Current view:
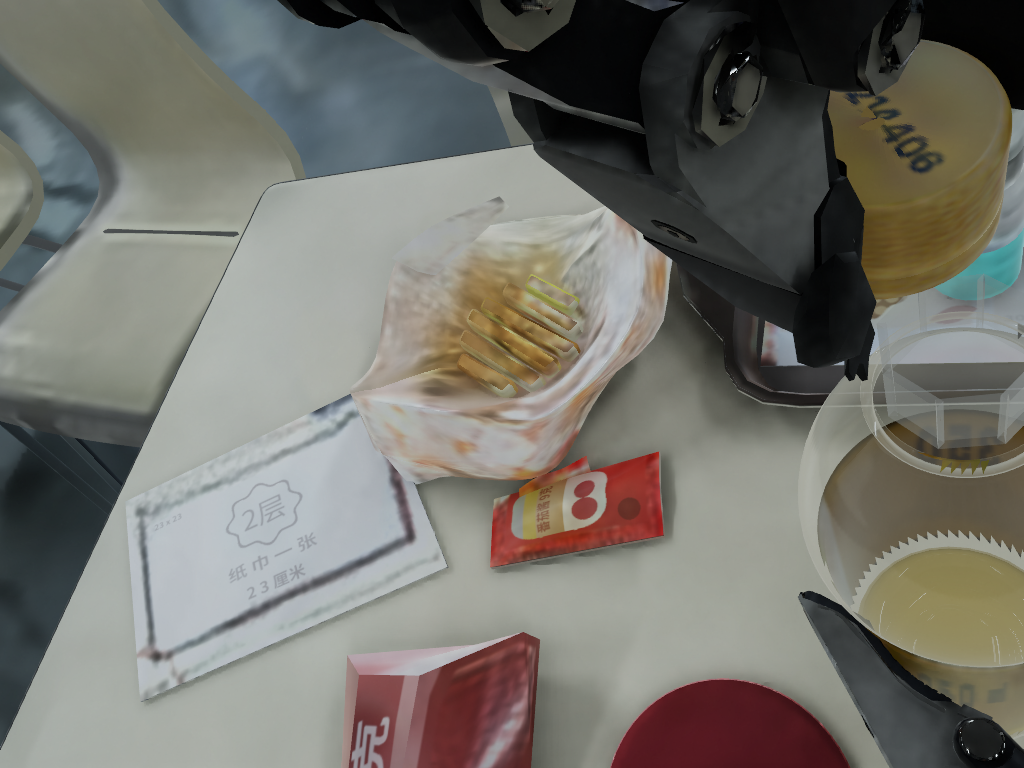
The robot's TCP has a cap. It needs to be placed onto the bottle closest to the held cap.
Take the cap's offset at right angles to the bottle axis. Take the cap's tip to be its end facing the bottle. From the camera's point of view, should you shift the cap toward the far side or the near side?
The near side
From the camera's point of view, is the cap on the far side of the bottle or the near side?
The far side
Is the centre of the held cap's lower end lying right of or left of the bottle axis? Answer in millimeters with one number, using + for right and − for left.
-10.2
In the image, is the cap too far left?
Yes
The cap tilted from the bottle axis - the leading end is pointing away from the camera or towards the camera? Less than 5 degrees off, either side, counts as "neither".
neither
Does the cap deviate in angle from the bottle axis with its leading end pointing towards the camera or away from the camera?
away
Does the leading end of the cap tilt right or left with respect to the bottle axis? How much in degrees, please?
left, 3 degrees
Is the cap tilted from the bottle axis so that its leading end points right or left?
left
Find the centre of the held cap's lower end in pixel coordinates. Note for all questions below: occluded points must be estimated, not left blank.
(877, 211)
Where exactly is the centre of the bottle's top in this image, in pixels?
(961, 338)
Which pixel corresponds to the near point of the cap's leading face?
(877, 302)
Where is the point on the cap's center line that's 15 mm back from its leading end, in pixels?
(876, 131)
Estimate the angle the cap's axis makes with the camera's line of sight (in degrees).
39 degrees
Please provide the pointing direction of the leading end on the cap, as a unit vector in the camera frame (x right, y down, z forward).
[0.34, 0.48, 0.81]
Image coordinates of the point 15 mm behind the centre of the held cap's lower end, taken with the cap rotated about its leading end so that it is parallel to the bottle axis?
(869, 129)
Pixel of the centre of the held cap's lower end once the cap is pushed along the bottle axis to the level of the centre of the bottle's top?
(886, 311)
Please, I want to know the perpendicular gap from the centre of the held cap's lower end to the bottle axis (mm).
11.7 mm
